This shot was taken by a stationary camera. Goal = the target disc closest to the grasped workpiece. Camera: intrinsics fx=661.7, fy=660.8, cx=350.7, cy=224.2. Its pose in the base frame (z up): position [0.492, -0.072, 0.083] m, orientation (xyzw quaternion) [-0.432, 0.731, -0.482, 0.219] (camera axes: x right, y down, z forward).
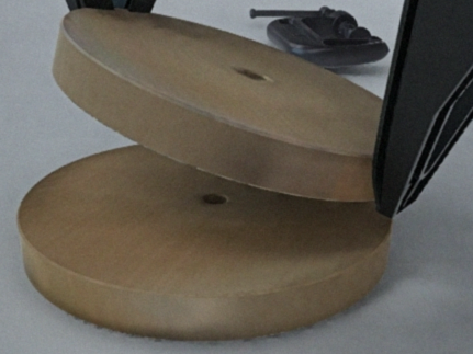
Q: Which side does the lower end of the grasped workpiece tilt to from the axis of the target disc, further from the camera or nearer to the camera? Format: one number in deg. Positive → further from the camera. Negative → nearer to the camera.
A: 0

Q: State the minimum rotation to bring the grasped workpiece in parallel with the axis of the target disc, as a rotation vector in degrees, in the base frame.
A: [-14, 6, 0]

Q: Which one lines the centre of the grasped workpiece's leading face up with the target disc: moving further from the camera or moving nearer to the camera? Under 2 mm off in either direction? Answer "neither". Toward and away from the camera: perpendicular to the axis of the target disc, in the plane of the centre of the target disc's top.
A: nearer

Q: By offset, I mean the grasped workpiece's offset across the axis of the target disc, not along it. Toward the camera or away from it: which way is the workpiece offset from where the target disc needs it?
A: Away

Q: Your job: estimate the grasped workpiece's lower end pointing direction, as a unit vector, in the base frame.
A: [0.10, 0.24, -0.97]

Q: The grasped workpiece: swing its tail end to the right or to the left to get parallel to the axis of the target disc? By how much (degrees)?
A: 15 deg left

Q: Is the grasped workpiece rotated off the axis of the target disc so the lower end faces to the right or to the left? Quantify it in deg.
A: 15 deg left

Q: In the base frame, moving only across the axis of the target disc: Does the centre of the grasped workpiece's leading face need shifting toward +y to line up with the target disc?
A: yes
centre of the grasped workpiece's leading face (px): (243,115)
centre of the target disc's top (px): (215,197)
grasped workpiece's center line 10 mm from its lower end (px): (254,79)
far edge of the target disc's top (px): (219,137)
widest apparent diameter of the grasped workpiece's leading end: 374 px
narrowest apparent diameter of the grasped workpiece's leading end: 106 px
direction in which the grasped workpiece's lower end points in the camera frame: [-0.35, 0.86, 0.37]
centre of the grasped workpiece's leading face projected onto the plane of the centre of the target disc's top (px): (241,183)
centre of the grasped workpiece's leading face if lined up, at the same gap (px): (215,127)
